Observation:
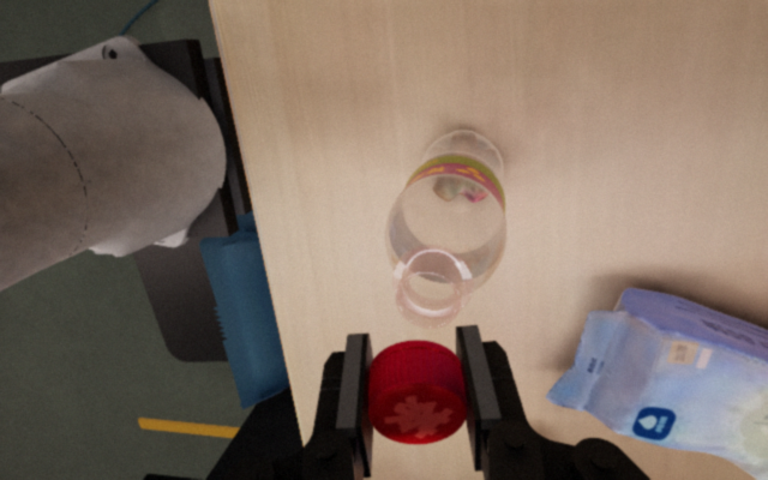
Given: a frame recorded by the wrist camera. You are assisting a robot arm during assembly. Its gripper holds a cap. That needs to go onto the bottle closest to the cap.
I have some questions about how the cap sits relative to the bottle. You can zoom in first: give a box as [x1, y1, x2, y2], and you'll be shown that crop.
[270, 230, 520, 480]
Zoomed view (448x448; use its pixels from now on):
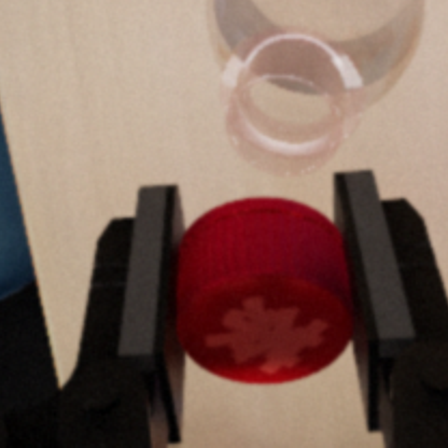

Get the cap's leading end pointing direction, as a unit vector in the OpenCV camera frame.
[0.00, -0.55, 0.83]

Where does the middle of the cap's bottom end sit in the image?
[261, 255]

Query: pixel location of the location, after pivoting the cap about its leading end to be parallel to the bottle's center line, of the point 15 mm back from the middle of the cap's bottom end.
[247, 312]

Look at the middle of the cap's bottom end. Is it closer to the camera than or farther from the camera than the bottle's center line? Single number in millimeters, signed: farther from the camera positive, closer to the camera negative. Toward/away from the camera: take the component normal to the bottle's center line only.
6.9

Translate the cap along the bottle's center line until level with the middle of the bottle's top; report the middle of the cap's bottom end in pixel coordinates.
[284, 156]

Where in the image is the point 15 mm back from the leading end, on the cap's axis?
[265, 328]

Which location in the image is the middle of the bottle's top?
[282, 126]

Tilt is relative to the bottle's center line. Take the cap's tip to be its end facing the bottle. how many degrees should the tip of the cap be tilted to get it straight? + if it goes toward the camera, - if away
-11°

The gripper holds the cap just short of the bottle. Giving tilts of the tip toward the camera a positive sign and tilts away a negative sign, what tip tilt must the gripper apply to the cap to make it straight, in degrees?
-11°

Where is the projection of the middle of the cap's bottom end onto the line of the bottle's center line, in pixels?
[258, 220]

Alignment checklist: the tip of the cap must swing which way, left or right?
right

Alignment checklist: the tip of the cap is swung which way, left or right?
left

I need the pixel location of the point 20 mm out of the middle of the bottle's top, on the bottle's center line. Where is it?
[270, 175]
